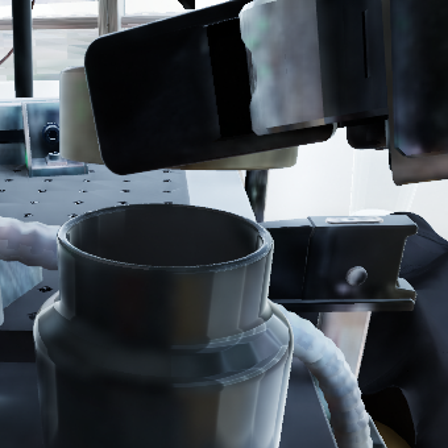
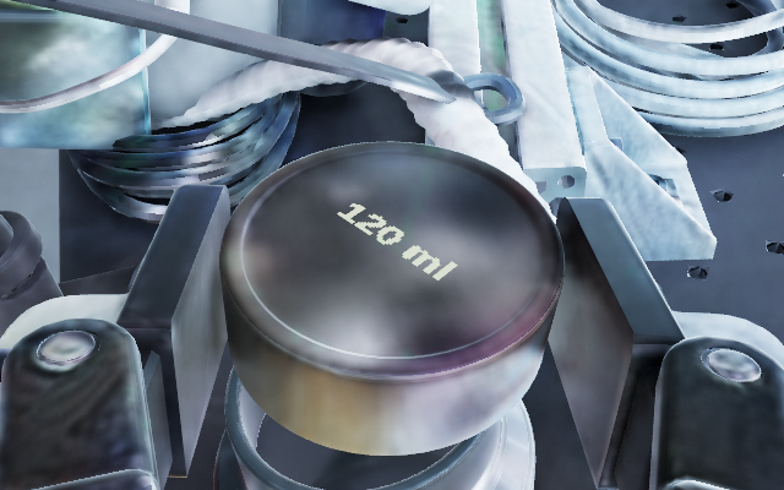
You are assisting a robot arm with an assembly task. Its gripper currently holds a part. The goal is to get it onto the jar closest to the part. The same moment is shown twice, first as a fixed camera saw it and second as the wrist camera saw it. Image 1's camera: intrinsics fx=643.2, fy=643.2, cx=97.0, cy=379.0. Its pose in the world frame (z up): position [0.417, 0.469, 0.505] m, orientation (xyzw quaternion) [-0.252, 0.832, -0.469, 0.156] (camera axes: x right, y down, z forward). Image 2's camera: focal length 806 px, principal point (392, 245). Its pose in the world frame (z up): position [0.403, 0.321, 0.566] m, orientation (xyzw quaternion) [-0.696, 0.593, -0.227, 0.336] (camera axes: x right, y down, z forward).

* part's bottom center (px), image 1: (174, 160)
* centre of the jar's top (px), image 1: (162, 230)
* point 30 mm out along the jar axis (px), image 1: (167, 74)
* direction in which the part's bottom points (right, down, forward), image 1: [-0.02, 0.92, 0.39]
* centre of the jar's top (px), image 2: (361, 374)
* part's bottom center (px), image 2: (388, 319)
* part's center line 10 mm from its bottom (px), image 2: (392, 272)
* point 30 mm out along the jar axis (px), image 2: (338, 239)
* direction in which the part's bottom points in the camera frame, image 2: [-0.06, 0.75, 0.66]
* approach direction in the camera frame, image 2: [0.08, 0.74, 0.67]
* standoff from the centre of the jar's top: 13.3 mm
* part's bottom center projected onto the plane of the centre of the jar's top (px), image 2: (395, 374)
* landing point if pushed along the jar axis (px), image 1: (172, 222)
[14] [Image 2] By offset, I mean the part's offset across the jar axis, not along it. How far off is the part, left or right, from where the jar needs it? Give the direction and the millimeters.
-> 5.5 mm right
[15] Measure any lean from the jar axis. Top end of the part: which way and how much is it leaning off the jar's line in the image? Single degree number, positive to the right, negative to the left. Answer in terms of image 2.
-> 8.2°
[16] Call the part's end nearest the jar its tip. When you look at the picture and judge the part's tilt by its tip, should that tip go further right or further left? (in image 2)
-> The tip should go further right.
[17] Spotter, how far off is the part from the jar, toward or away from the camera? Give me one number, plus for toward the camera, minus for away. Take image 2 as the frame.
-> +1.1 mm
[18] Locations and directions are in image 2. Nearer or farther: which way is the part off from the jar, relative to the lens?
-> Nearer
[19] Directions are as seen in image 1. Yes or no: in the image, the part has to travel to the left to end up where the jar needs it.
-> Yes
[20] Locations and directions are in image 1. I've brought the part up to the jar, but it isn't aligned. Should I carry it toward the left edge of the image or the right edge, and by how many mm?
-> The left edge, 2.0 mm
